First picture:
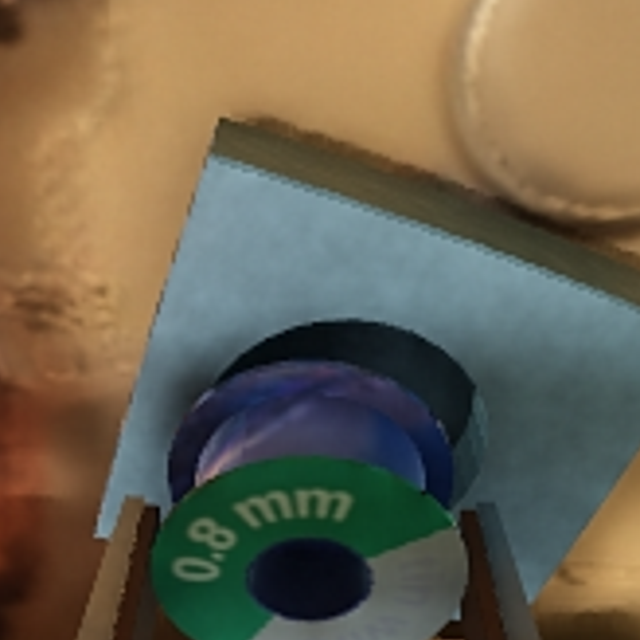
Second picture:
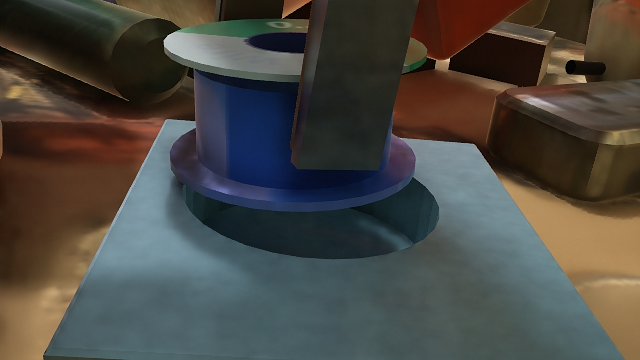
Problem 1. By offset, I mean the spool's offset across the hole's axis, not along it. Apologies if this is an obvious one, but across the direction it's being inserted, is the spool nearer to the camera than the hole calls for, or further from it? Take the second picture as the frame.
further
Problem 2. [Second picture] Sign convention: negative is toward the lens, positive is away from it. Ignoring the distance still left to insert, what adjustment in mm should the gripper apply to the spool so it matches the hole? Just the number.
-5
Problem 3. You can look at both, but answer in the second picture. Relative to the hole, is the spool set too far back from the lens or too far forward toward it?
Too far back from the lens, 5 mm.
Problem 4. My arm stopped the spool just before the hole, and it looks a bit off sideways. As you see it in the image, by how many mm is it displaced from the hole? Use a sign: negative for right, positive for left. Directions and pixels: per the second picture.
+5 mm
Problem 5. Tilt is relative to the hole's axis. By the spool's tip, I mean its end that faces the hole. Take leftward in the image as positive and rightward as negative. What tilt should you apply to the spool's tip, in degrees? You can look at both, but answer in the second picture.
3.5°
